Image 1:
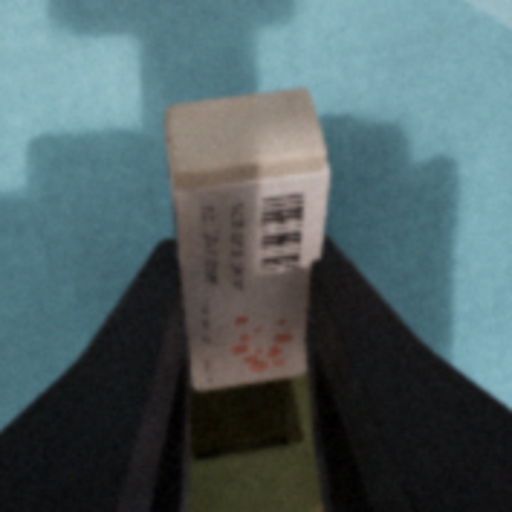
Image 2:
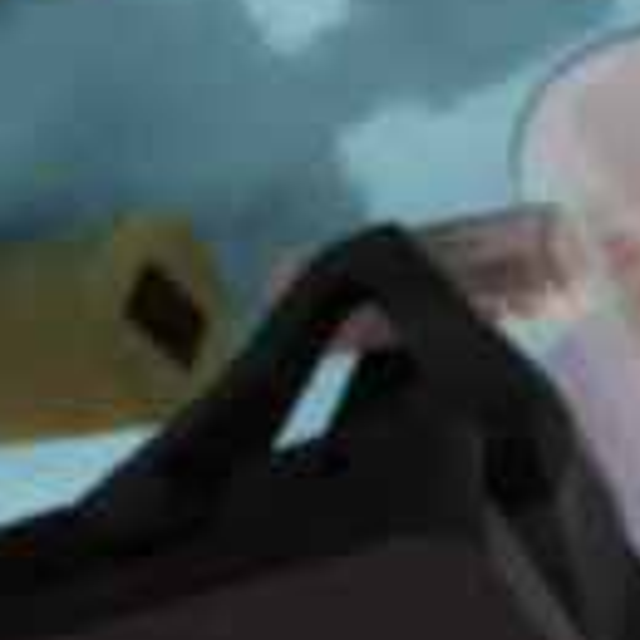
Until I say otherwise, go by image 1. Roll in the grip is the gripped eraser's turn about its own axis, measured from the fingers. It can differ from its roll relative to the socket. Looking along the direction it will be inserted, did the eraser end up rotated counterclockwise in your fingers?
Yes

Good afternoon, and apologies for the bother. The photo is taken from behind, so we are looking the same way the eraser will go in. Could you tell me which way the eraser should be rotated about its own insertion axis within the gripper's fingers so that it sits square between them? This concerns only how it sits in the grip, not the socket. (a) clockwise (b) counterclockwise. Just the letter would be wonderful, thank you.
a

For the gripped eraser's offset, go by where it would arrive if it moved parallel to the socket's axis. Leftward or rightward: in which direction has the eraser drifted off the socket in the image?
Rightward

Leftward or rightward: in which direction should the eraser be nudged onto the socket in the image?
Leftward

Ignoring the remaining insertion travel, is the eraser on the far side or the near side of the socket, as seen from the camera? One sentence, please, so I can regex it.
It is on the near side.
